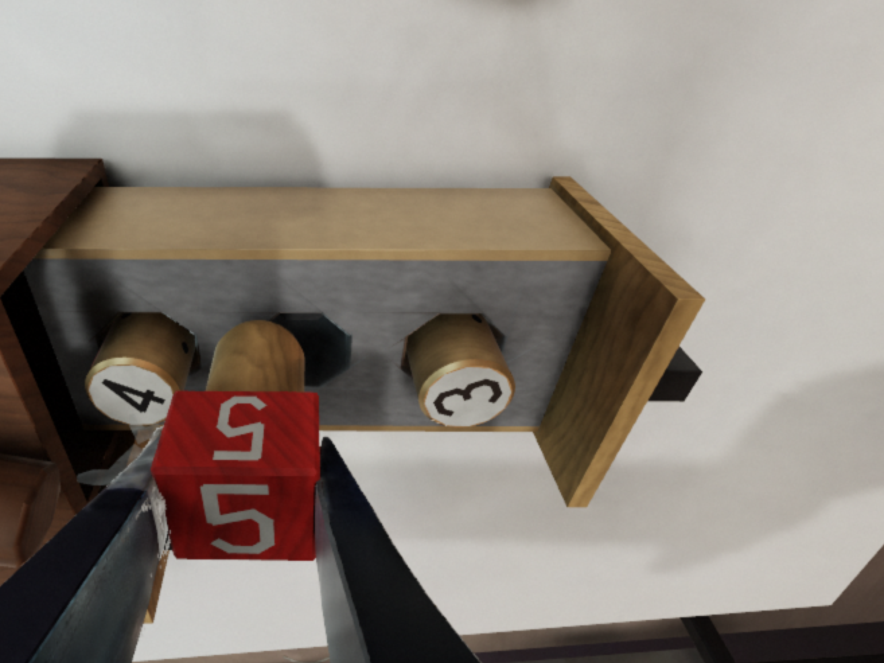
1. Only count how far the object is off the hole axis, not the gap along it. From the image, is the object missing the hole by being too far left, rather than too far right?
Yes
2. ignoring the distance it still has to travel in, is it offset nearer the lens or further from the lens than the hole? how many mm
nearer the lens, 6.2 mm
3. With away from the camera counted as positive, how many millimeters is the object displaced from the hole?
-6.2 mm
